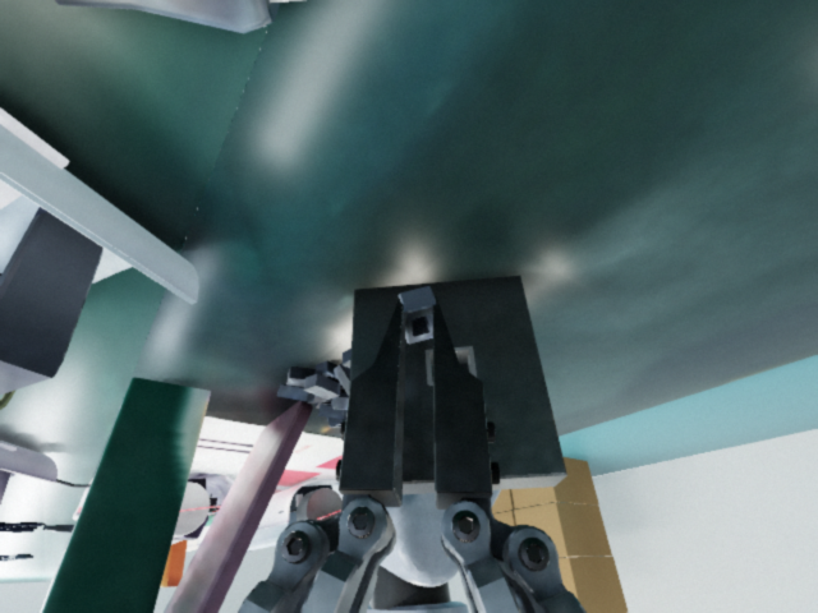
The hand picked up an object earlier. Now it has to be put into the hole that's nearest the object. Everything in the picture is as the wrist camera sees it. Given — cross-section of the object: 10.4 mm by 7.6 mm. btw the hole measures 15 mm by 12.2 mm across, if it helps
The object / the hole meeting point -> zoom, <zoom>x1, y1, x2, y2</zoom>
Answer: <zoom>350, 260, 510, 420</zoom>
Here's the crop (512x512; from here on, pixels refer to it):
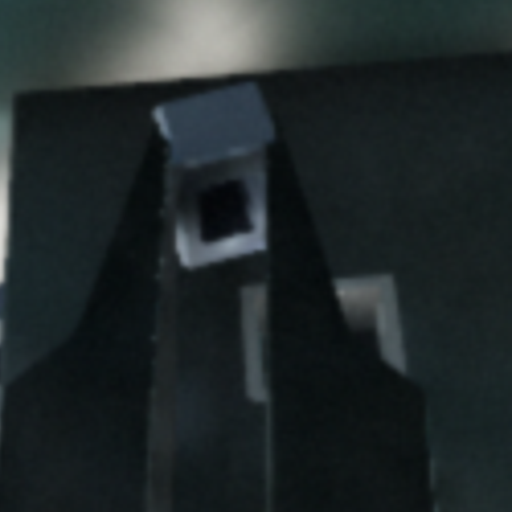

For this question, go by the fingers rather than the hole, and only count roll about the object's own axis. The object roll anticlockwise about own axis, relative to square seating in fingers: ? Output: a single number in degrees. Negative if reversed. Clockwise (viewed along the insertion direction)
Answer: 17

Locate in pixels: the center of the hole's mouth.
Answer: (321, 337)

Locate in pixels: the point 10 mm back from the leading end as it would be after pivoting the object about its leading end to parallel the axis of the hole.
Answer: (213, 181)

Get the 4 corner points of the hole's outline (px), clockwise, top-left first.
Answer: (255, 295), (380, 286), (392, 381), (261, 390)

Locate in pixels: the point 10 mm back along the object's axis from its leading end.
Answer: (219, 178)

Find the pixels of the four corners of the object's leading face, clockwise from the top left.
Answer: (165, 213), (256, 189), (278, 246), (184, 272)

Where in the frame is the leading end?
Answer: (221, 230)

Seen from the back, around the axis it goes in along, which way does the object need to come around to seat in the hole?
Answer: Clockwise

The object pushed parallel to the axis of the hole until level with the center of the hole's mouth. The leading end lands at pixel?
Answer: (233, 311)

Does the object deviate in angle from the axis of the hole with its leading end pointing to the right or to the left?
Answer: Left

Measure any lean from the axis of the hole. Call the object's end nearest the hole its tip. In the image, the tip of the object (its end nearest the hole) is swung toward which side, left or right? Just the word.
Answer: left

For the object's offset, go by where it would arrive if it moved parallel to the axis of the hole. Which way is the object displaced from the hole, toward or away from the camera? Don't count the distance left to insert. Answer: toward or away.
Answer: away

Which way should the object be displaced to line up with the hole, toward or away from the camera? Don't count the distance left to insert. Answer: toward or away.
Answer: toward

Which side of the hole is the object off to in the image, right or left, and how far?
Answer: Left, 10 mm

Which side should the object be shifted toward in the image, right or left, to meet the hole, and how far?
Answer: Right, 10 mm

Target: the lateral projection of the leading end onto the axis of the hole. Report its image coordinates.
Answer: (319, 257)
